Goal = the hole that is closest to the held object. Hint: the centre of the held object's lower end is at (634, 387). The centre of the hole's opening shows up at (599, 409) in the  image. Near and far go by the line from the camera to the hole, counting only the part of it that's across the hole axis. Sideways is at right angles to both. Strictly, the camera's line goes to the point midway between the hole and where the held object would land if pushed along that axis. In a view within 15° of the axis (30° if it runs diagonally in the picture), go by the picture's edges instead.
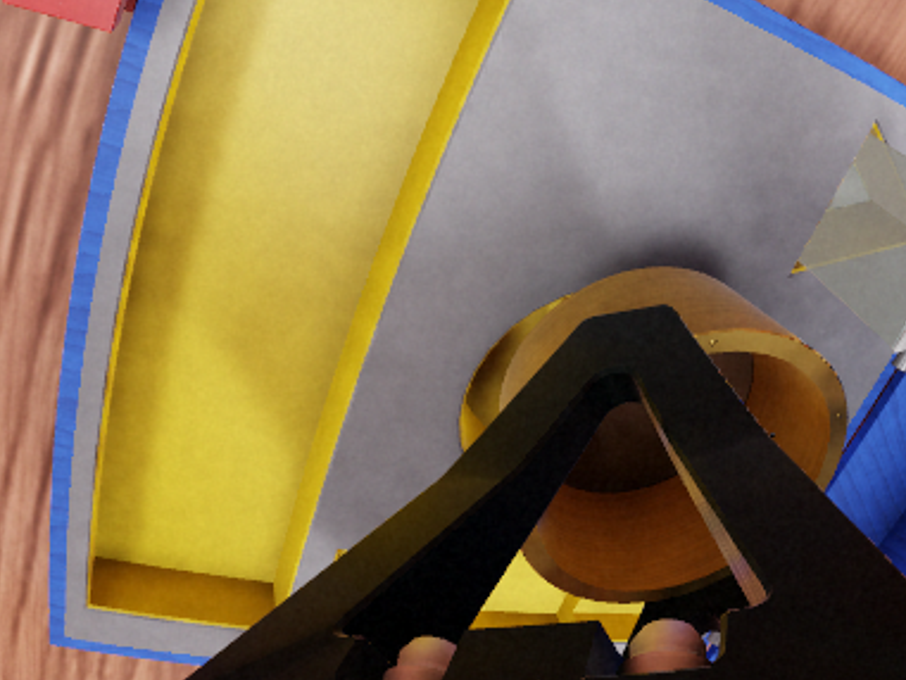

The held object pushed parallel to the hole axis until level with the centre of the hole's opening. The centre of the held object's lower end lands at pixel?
(602, 336)

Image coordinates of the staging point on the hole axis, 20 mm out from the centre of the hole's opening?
(633, 471)

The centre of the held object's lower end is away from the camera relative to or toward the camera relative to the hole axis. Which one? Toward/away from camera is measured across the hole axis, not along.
toward

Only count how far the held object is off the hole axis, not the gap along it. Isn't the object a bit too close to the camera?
Yes

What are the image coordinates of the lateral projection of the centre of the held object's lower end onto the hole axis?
(629, 463)
